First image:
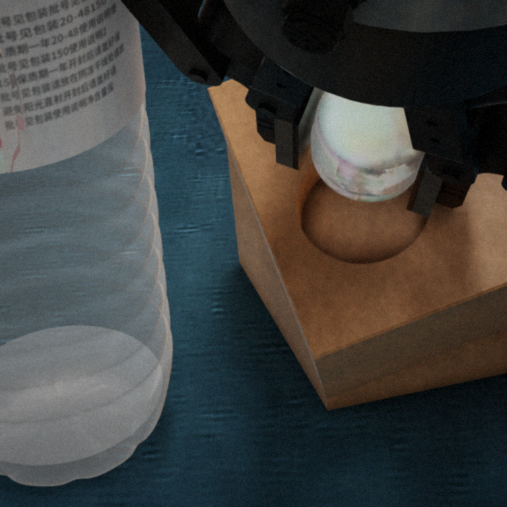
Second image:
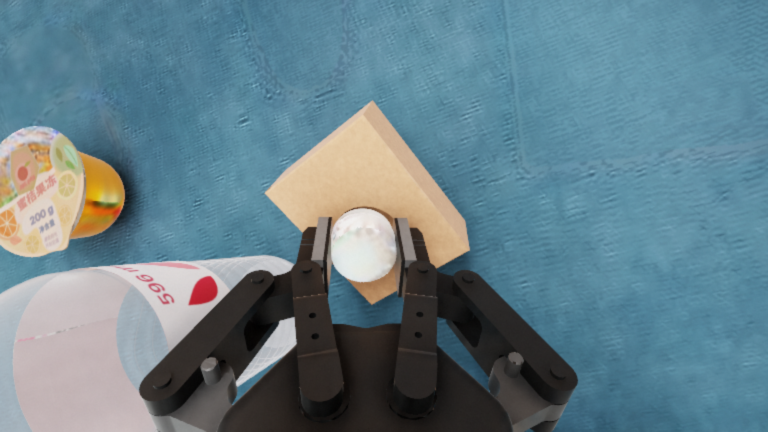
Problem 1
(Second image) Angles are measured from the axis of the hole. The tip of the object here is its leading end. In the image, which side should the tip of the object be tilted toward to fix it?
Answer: Right
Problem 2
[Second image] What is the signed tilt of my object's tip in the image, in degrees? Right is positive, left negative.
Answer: -10°
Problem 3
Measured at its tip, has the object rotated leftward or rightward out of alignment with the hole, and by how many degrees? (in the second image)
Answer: Leftward, 10°
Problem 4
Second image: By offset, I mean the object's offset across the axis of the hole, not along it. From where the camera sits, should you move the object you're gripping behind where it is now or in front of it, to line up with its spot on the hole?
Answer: Behind
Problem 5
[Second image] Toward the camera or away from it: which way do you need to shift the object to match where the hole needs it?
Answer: Away
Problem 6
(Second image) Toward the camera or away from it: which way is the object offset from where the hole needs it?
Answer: Toward
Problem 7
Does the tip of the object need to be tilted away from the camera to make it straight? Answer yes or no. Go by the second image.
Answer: no
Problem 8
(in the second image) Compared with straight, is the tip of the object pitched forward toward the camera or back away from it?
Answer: The tip is pitched back away from the camera.
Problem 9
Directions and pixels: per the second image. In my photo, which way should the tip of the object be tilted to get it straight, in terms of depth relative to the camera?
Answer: Toward the camera
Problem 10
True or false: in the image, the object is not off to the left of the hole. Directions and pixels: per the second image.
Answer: False
